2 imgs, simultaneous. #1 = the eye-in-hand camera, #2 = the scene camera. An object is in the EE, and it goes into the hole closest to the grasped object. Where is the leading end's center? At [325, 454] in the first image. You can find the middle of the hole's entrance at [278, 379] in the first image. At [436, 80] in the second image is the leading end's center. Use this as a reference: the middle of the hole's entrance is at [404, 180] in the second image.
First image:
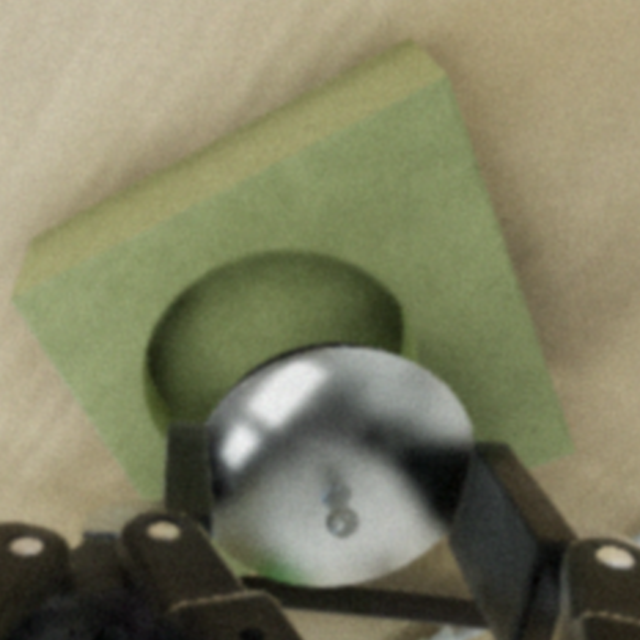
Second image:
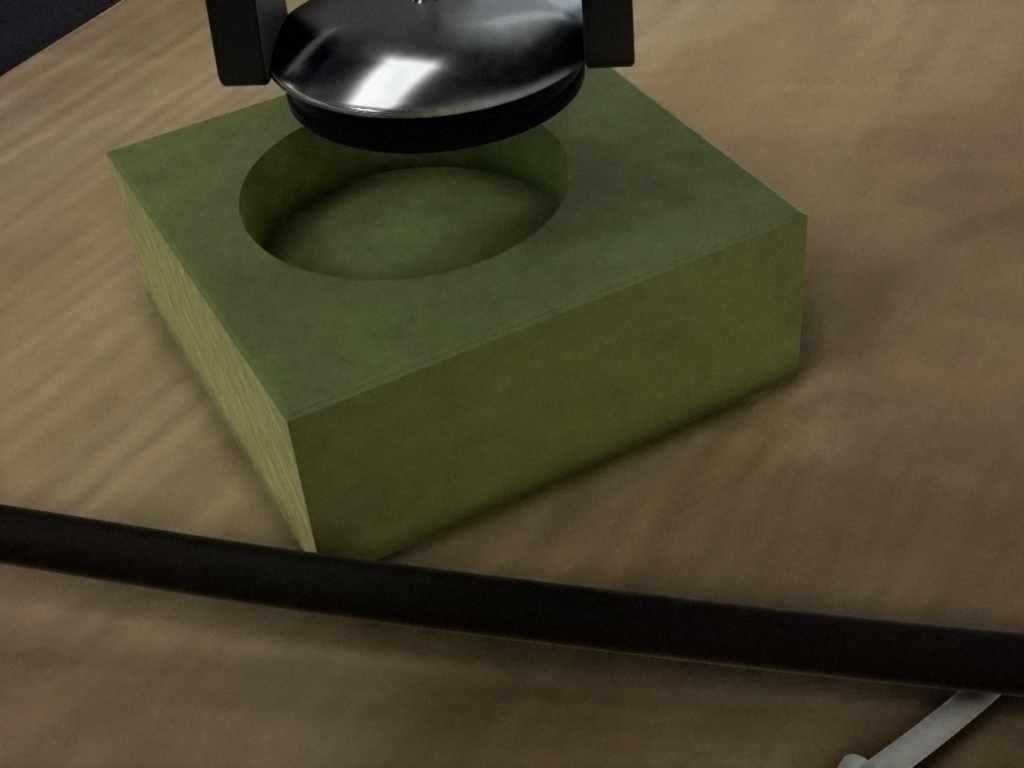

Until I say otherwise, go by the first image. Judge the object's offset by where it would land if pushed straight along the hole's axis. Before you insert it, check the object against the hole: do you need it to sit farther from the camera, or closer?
Closer

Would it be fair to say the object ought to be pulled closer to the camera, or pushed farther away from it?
pulled

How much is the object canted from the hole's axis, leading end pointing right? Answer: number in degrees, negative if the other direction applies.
-1

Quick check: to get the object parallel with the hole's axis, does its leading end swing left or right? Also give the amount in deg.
1° right

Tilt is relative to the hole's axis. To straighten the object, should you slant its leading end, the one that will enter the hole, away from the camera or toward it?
toward
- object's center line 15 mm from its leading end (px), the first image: [337, 499]
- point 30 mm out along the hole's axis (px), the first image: [291, 463]
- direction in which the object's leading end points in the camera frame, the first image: [0.05, -0.53, 0.85]
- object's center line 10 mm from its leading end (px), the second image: [429, 20]
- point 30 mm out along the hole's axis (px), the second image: [380, 14]
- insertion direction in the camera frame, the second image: [0.08, 0.76, 0.64]
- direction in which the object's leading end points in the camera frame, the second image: [0.07, 0.79, 0.61]
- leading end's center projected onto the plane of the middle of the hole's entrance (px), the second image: [449, 192]
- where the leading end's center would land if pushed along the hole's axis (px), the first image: [313, 398]
